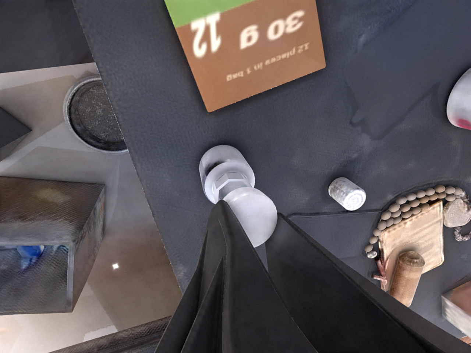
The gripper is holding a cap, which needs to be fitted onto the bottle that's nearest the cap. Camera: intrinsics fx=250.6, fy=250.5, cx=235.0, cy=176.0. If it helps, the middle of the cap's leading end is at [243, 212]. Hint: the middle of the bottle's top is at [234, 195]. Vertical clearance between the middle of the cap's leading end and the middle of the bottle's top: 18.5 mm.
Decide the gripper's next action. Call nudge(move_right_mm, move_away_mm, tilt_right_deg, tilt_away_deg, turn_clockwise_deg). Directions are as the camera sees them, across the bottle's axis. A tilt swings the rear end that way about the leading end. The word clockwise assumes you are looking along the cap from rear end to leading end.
nudge(-0.5, 0.8, -7, 9, 0)
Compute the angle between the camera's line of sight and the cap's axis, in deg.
29
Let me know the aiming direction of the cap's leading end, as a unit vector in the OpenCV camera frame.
[-0.28, -0.25, 0.93]
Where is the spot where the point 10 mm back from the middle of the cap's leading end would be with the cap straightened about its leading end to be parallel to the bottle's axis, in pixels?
[248, 225]
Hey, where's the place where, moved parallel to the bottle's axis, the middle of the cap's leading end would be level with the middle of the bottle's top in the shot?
[234, 194]
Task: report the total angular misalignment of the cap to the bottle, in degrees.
11
